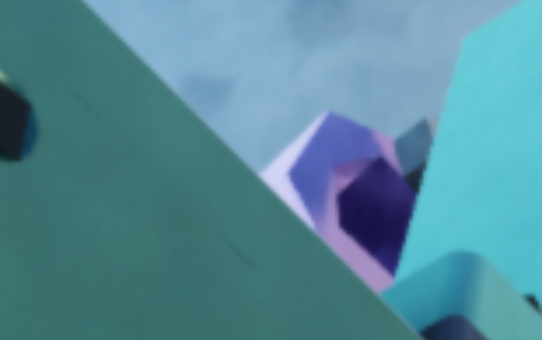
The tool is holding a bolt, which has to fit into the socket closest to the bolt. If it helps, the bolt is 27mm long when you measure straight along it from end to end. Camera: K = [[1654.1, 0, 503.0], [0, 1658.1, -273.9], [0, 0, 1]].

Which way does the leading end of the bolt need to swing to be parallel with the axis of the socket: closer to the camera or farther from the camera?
farther

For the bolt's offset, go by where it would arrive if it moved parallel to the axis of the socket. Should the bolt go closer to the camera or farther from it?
Closer

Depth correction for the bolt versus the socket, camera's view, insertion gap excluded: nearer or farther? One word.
nearer
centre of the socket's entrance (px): [386, 214]
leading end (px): [423, 178]
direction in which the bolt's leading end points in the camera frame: [-0.77, 0.62, 0.14]
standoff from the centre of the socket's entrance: 5 mm
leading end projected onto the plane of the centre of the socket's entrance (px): [396, 203]
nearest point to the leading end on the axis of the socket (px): [414, 189]
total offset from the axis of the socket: 3 mm
